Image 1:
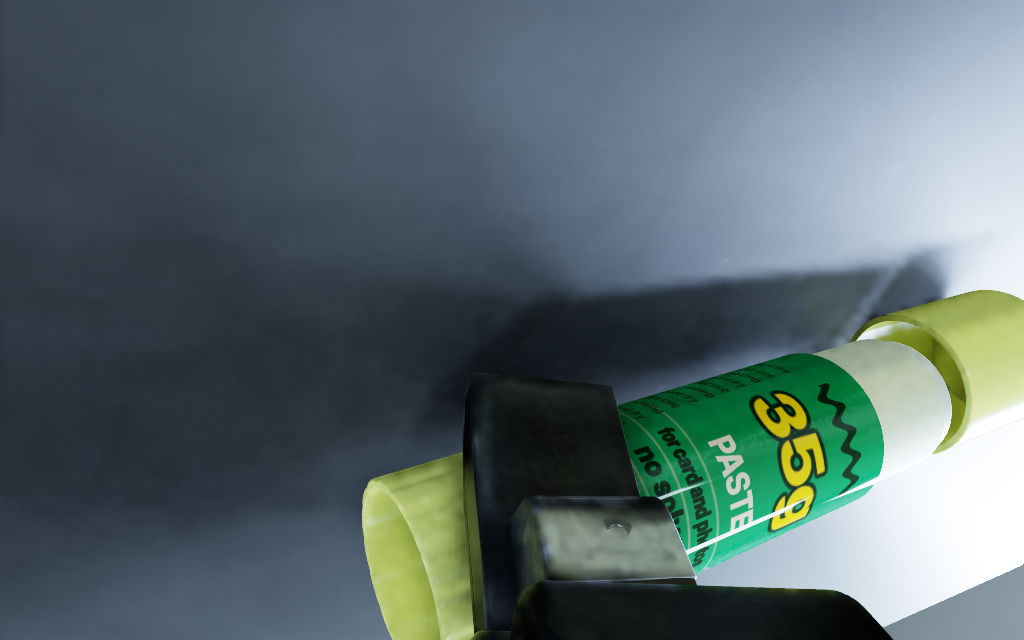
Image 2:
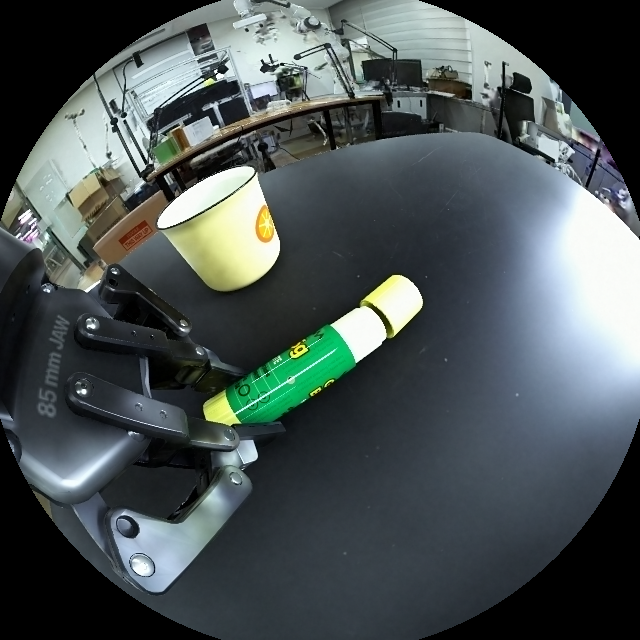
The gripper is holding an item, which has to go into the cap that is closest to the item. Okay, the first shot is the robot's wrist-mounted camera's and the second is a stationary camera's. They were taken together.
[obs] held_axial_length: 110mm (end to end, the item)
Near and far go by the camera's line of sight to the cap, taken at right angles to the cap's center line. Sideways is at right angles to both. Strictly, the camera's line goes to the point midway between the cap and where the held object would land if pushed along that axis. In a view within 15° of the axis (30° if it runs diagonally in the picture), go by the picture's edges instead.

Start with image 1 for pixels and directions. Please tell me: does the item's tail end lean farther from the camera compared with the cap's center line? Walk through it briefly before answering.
If it were straight, the item would be seen about 43° from end-on
It's seen about 37° from end-on
Its tail end leans 43 - 37 = 6° closer to the camera, so its leading end points farther from the camera
Answer: no
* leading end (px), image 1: (893, 398)
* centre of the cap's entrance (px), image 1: (902, 385)
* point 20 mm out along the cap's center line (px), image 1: (832, 409)
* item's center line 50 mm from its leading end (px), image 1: (718, 463)
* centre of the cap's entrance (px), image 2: (376, 319)
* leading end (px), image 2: (373, 323)
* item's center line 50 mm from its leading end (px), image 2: (304, 369)
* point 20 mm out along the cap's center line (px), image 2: (353, 340)
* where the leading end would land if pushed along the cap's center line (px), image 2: (377, 319)
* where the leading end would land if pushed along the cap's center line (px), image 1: (906, 393)
